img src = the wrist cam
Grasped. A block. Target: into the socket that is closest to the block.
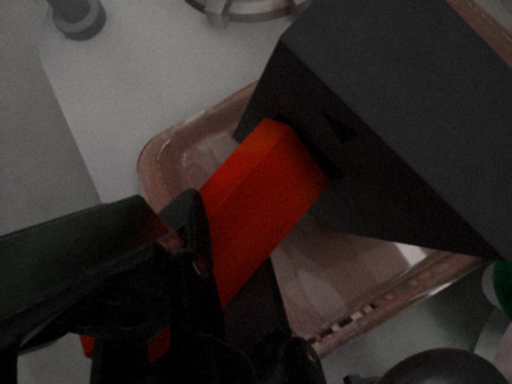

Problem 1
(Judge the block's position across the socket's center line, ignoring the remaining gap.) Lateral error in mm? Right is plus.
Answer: -2 mm
